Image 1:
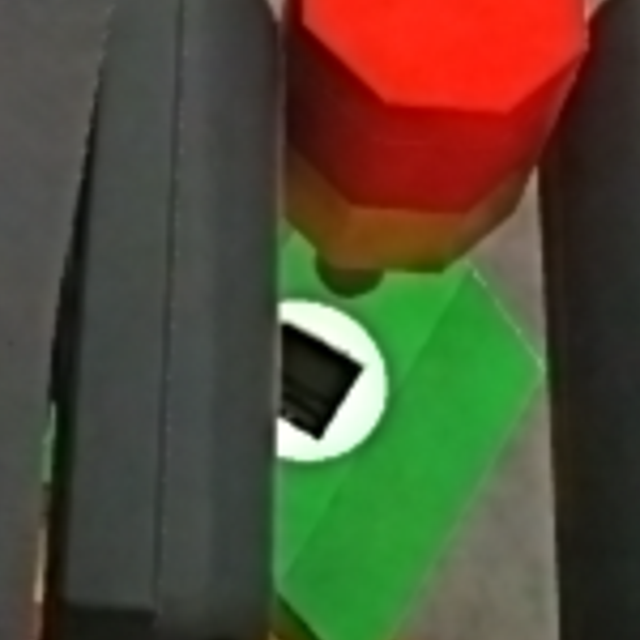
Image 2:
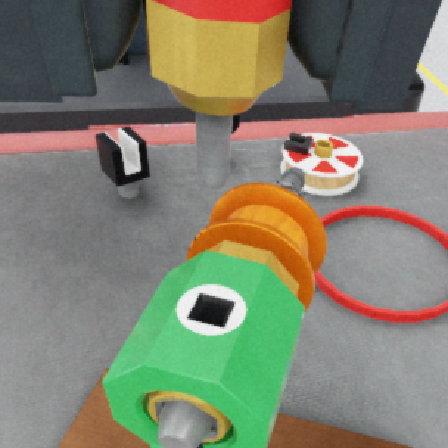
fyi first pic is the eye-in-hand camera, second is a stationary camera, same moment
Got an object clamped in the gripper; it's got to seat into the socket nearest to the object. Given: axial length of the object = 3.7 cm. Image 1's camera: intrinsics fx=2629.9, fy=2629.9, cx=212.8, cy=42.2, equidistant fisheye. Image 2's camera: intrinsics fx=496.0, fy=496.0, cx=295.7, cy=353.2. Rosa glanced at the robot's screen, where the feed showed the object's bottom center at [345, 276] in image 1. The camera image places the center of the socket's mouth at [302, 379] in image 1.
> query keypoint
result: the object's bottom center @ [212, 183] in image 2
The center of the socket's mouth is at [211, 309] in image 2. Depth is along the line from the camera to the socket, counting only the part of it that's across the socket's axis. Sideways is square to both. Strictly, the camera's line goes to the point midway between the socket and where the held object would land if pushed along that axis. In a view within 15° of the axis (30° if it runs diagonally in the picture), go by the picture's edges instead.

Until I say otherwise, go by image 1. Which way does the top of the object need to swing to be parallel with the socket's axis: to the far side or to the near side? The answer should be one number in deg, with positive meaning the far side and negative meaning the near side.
-1.2
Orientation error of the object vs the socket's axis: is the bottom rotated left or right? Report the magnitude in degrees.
right, 1.6°
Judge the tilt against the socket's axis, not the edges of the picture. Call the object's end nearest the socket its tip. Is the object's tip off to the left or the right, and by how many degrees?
The right, 1.6°
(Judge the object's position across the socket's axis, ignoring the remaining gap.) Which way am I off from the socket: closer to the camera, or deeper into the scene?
Closer to the camera.
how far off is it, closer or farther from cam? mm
closer, 2.8 mm
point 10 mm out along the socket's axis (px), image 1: [323, 328]
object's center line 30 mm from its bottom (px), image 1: [423, 48]
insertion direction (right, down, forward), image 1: [-0.12, 0.49, 0.86]
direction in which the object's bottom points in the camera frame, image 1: [-0.11, 0.51, 0.85]
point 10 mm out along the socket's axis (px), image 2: [211, 269]
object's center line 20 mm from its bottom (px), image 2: [215, 40]
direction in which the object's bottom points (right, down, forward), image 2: [-0.15, 0.60, 0.79]
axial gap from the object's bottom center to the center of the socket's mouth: 25.0 mm
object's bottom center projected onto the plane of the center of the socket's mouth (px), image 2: [214, 298]
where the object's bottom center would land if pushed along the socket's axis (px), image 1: [289, 410]
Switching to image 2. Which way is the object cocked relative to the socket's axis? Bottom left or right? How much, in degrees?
left, 1.4°
